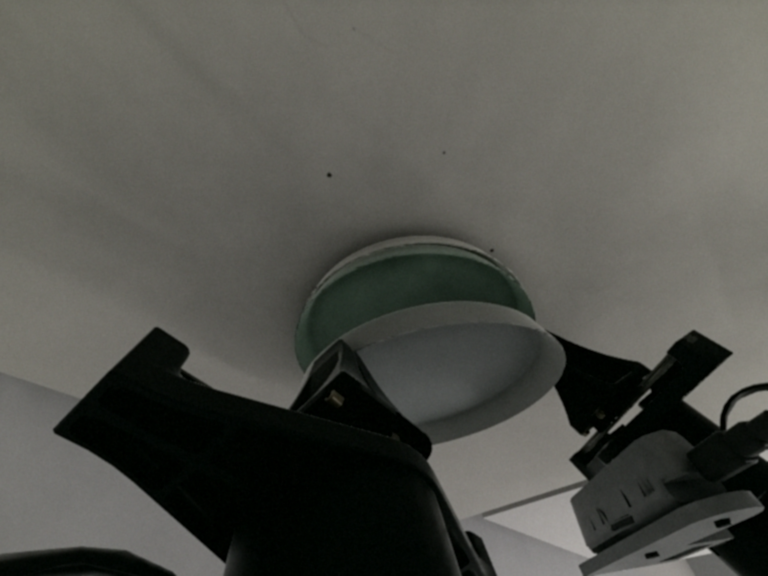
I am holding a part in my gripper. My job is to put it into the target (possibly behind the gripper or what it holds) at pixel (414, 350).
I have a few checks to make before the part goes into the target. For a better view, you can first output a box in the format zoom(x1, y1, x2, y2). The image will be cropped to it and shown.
zoom(170, 146, 600, 576)
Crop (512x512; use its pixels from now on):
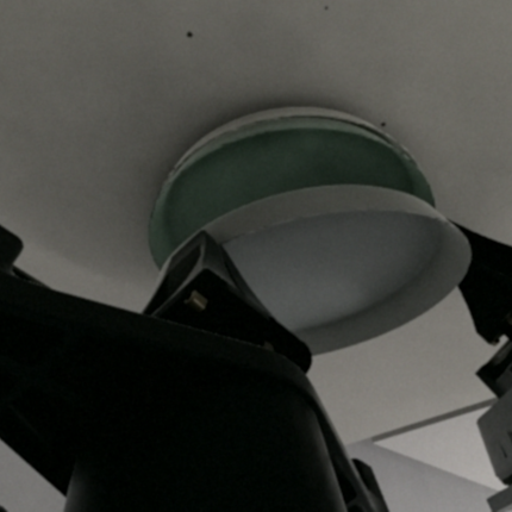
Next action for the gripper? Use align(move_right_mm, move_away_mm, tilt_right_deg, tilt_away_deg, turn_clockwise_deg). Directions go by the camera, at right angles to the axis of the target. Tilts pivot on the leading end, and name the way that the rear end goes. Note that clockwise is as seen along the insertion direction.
align(-3.3, -3.0, -4, -8, 0)
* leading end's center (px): (301, 273)
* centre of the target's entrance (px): (290, 243)
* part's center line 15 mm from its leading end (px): (307, 296)
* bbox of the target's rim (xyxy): [150, 127, 430, 315]
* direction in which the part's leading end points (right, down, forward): [-0.15, -0.72, 0.68]
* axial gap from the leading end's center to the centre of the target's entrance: 22.0 mm
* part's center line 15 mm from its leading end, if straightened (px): (305, 294)
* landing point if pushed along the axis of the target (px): (296, 245)
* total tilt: 9°
